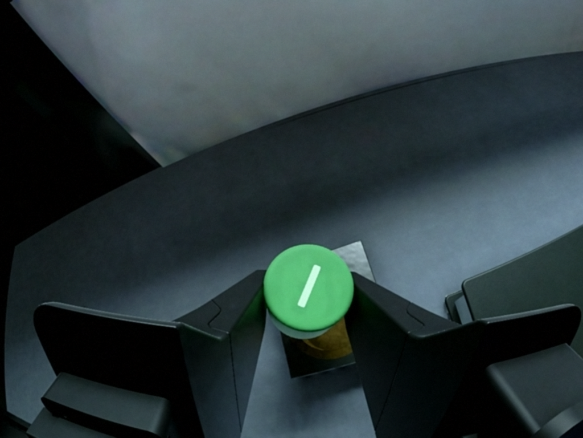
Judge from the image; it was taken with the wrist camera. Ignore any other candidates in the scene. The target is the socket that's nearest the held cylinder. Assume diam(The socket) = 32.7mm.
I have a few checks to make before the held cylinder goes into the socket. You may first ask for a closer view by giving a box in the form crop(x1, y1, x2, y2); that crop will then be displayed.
crop(230, 250, 390, 410)
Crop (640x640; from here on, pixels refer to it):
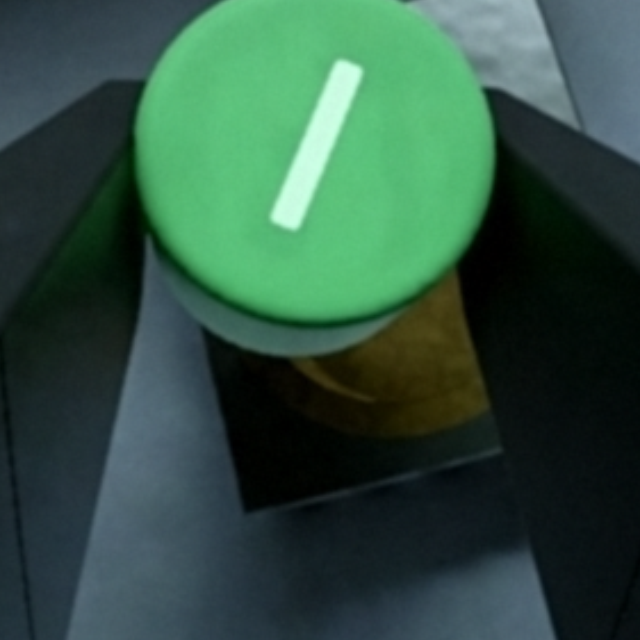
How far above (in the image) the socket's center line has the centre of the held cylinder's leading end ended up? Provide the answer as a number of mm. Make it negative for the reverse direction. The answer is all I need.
1.9
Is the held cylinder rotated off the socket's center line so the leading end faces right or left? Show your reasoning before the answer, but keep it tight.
Leading end at (293, 215)
20 mm back along its center line: (309, 169)
If it were straight, that would be at (240, 173)
The difference has a component of 66.5 px right
At about 11.71 px/mm, that's 66.5 / 11.71 = 5.7 mm
Its back end leans asin(5.7 / 20) = 17° that way, so its leading end points left
So: left
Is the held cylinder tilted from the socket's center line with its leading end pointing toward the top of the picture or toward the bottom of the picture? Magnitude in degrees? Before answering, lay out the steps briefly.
Leading end at (293, 215)
20 mm back along its center line: (309, 169)
If it were straight, that would be at (240, 173)
The difference has a component of 2.0 px toward the top of the picture
At about 11.61 px/mm, that's 2.0 / 11.61 = 0.2 mm
Its back end leans asin(0.2 / 20) = 1° that way, so its leading end points toward the bottom of the picture
So: down, 1 degree
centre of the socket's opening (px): (391, 257)
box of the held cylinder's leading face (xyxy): [150, 80, 435, 356]
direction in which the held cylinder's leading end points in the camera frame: [-0.03, 0.46, 0.89]
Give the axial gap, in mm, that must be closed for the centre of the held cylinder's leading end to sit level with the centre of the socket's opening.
Unclear from nearly end-on: about 10 to 25 mm. A look from the side would settle it.
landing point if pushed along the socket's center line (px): (330, 244)
